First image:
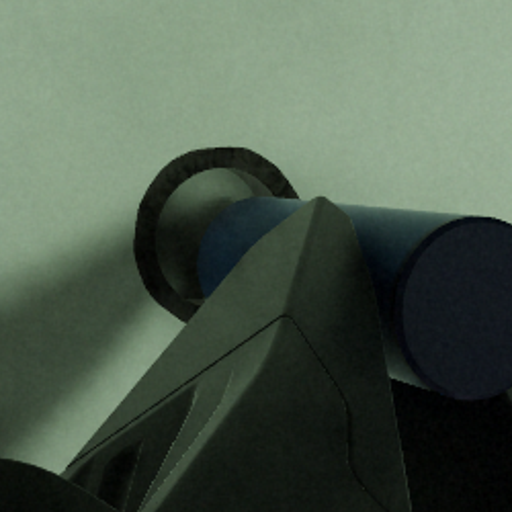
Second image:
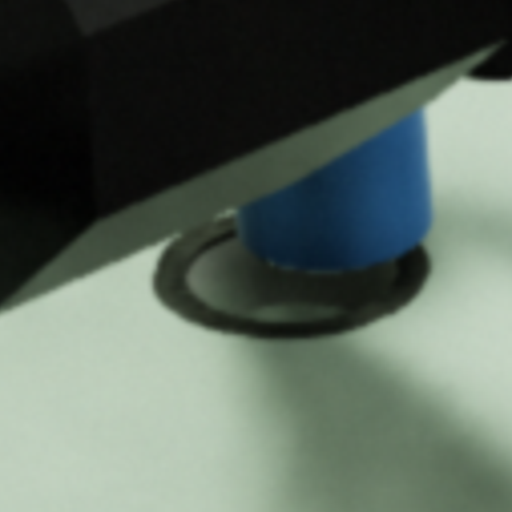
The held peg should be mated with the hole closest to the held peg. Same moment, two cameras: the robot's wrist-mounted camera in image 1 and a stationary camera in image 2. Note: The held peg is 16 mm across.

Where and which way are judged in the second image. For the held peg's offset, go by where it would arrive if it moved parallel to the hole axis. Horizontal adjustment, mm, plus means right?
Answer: -3.7 mm
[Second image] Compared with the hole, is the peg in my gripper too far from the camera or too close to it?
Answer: It's too far from the camera.
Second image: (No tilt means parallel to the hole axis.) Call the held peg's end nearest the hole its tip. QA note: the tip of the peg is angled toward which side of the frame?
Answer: Right
